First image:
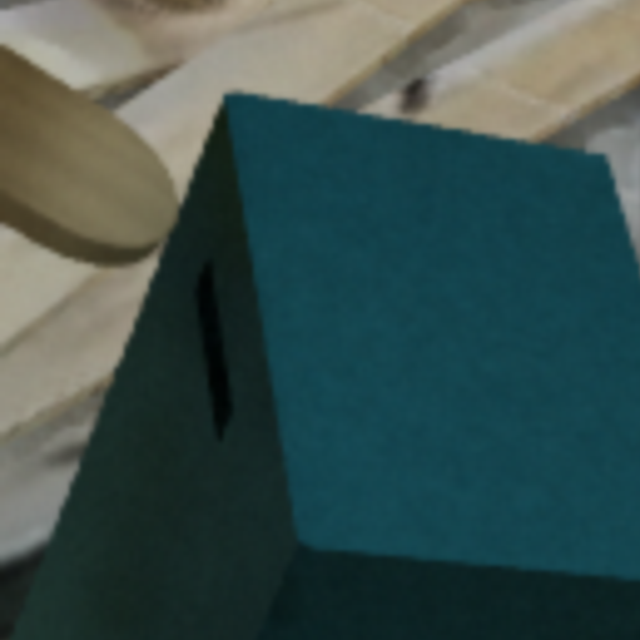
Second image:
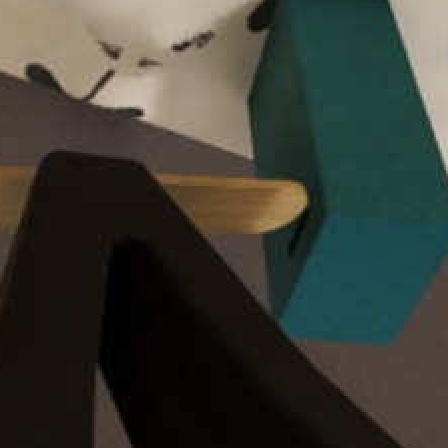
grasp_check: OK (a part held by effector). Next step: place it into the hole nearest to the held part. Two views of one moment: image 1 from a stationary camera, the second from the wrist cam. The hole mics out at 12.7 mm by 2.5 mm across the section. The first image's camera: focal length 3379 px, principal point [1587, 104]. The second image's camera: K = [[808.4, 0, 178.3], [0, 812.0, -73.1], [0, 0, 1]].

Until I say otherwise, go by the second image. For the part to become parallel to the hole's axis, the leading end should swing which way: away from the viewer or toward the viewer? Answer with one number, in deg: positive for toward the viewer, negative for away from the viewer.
25
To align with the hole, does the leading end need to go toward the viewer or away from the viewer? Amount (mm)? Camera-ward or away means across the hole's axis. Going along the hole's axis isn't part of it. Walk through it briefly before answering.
The second image: leading end at [300, 207], hole at [298, 231]
The first image: leading end at [167, 233], hole at [213, 347]
Let g be the gap along the axis, d the offset away from the second image's camera, and s the offset downward in the second image
s ≈ -3.7 mm
In the second image it looks -0.1 mm out along the axis: 0.96 g + 0.28 d = -0.1
In the first image it looks -5.7 mm across the axis (down is positive): 0.96 d - 0.28 s = -5.7
Solving: g = 1.9 mm, d = -7.0 mm
Answer: away, 7.0 mm
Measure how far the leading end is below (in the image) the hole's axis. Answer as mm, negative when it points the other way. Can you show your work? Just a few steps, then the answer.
Leading end at [300, 207], hole at [298, 231]
Gap along the axis ≈ 2.0 mm
Pushed straight in, it lands at [311, 209]
Its miss has a component of 23.7 px toward the top of the picture
Scale that way ≈ 6.49 px/mm
Offset = 23.7 / 6.49 = 3.7 mm
Answer: -3.7
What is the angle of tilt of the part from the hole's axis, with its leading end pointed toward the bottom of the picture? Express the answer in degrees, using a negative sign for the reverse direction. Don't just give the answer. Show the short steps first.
Leading end at [300, 207]
20 mm back along its center line: [196, 205]
If it were straight, that would be at [177, 197]
The difference has a component of 7.0 px toward the bottom of the picture
At about 6.93 px/mm, that's 7.0 / 6.93 = 1.0 mm
Its rear end leans asin(1.0 / 20) = 3° that way, so its leading end points toward the top of the picture
Answer: -3
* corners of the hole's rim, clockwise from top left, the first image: [209, 253], [232, 410], [217, 446], [194, 288]
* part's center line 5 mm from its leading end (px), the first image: [84, 182]
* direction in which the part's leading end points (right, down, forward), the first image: [0.71, 0.56, 0.42]
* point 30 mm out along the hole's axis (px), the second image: [120, 216]
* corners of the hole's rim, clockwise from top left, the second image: [307, 202], [309, 215], [290, 260], [288, 246]
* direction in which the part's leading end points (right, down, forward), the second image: [0.84, 0.19, 0.51]
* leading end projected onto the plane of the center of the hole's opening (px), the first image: [205, 239]
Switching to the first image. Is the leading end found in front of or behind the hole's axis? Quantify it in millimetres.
behind, 5.5 mm
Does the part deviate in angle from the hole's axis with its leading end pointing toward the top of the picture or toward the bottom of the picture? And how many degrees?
down, 24°
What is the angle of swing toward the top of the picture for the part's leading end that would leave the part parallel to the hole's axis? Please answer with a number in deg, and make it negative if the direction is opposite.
24
